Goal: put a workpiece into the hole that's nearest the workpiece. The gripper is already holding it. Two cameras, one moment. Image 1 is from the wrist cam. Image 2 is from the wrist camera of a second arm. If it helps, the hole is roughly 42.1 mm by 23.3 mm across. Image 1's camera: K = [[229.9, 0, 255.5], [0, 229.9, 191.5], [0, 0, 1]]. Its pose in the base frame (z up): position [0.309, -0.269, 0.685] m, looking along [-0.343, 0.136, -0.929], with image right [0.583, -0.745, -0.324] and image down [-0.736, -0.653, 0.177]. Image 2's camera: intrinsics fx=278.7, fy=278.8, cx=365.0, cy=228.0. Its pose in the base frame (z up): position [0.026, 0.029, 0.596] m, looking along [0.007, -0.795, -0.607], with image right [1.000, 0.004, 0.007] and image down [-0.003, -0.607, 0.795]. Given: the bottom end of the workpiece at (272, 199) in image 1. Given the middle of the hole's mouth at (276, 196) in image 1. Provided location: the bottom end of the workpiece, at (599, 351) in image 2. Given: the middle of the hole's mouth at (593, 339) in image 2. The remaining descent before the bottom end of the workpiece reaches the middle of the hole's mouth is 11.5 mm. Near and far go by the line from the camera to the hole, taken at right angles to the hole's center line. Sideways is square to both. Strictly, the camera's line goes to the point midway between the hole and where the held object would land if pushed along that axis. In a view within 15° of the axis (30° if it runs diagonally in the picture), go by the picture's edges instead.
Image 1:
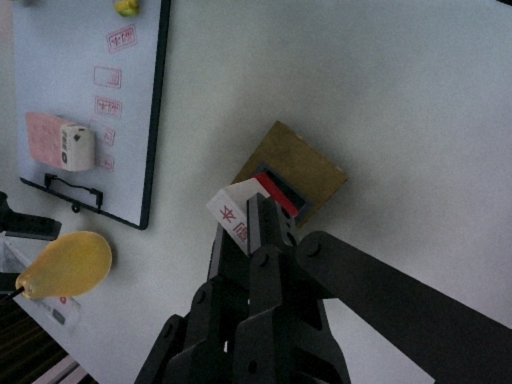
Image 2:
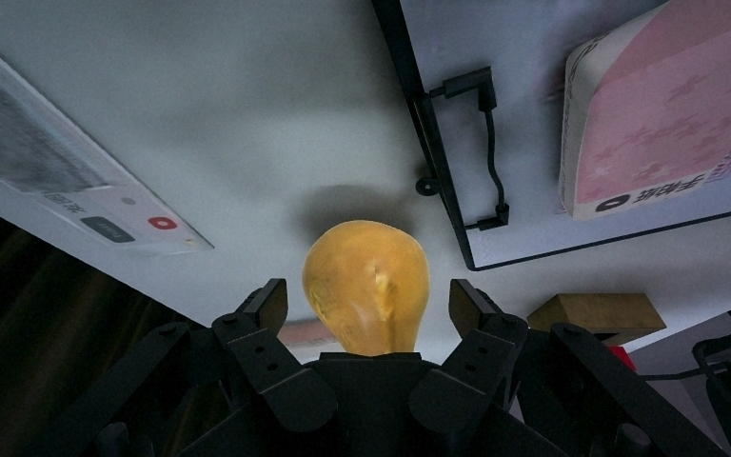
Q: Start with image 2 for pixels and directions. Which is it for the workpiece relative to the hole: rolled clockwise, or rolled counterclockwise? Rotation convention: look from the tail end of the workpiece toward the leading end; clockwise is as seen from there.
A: clockwise

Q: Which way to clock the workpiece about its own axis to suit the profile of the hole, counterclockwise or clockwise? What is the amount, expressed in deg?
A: counterclockwise, 8°

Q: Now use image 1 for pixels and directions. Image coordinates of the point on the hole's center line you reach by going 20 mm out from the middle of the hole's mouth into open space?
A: (269, 201)

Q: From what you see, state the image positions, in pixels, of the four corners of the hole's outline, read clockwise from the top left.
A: (265, 166), (307, 203), (288, 224), (247, 189)

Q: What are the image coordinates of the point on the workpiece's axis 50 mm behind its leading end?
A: (246, 216)

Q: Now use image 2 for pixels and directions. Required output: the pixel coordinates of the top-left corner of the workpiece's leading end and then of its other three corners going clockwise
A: (577, 357), (605, 345), (623, 346), (593, 357)

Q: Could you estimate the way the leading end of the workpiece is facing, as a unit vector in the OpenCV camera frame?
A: [-0.02, -0.77, 0.63]

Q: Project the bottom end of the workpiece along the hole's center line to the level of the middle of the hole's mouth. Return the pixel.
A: (593, 339)

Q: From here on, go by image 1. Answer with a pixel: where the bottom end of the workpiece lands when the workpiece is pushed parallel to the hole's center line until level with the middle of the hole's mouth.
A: (276, 196)
